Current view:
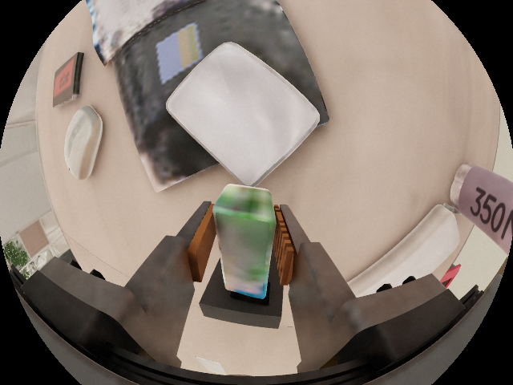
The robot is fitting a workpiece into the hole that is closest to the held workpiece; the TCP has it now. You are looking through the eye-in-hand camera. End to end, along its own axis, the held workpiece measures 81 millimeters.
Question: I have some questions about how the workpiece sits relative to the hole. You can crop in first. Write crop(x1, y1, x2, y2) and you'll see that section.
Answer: crop(150, 150, 330, 330)
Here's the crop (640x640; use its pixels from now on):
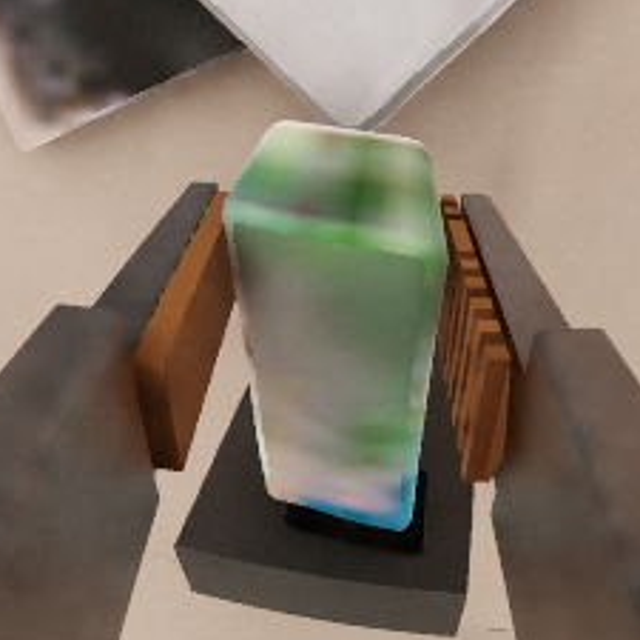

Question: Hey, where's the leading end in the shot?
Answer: [345, 476]

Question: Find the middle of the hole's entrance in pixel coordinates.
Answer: [360, 503]

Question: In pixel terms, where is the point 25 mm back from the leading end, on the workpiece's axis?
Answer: [343, 415]

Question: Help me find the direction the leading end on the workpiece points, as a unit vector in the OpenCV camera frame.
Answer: [-0.03, 0.83, 0.55]

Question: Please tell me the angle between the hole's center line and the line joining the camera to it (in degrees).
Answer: 36

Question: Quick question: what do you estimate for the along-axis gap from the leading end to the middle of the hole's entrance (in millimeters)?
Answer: 10.9

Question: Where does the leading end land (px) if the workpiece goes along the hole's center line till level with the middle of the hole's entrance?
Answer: [346, 504]

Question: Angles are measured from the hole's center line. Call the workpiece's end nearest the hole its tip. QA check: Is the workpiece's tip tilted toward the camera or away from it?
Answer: The tip is tilted 11° away from the camera.

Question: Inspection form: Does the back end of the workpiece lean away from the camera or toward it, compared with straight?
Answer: The back end leans 11° toward the camera.

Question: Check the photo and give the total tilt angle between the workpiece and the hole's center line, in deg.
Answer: 11
